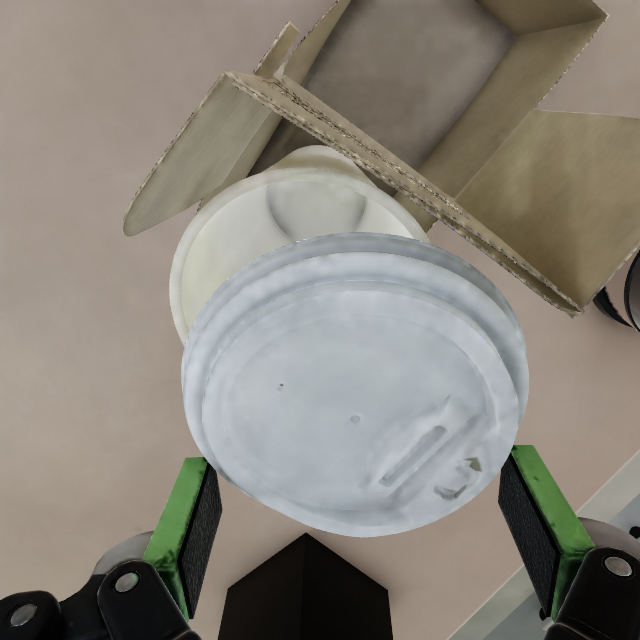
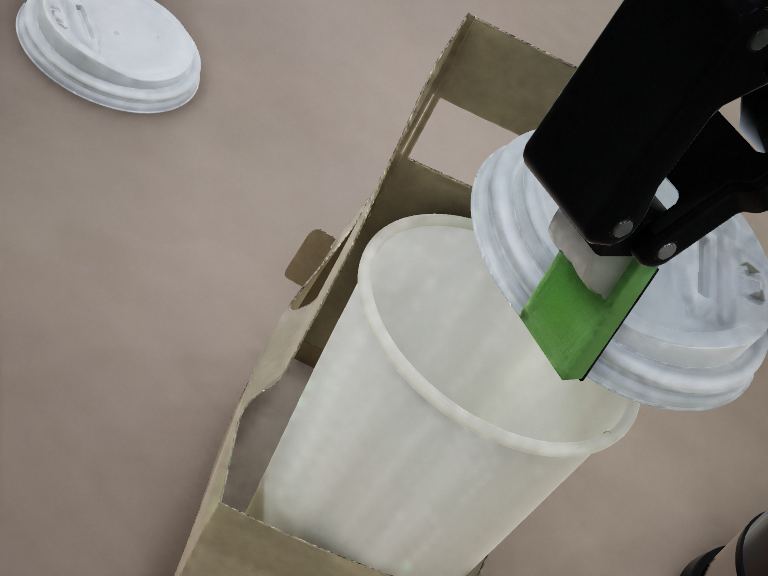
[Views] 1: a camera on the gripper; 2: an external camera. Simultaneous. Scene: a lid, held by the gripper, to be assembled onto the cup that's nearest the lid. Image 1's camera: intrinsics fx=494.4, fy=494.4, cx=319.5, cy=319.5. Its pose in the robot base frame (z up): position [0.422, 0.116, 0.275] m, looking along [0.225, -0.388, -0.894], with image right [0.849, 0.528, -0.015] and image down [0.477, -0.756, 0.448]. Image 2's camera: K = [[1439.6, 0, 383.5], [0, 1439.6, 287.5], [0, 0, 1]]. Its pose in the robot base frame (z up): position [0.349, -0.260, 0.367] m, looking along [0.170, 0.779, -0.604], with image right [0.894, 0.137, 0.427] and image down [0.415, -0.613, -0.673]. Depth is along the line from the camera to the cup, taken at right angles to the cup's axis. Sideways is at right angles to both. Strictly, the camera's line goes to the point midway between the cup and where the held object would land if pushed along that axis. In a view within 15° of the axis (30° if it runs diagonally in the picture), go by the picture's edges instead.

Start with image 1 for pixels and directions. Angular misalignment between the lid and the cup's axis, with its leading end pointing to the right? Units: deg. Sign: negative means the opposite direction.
-0.7

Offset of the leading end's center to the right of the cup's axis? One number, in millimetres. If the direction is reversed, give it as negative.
+13.4

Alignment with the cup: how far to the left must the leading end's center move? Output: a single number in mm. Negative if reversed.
+13.4

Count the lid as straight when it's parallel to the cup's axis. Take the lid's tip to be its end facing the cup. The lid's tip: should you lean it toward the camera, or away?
away

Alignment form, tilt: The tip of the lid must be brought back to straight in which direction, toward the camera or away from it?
The tip must be brought back 5.0° away from the camera.

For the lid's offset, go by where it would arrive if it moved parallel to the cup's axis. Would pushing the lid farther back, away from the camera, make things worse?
Yes
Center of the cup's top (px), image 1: (307, 309)
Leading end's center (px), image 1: (352, 392)
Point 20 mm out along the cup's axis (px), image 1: (304, 339)
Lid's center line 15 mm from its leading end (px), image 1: (356, 432)
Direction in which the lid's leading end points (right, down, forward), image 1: [0.00, -0.52, 0.85]
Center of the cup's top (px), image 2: (506, 323)
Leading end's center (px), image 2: (618, 269)
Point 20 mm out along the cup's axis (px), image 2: (541, 275)
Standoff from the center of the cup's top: 33.1 mm
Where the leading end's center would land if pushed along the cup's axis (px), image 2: (557, 348)
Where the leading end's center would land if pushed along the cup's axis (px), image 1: (348, 334)
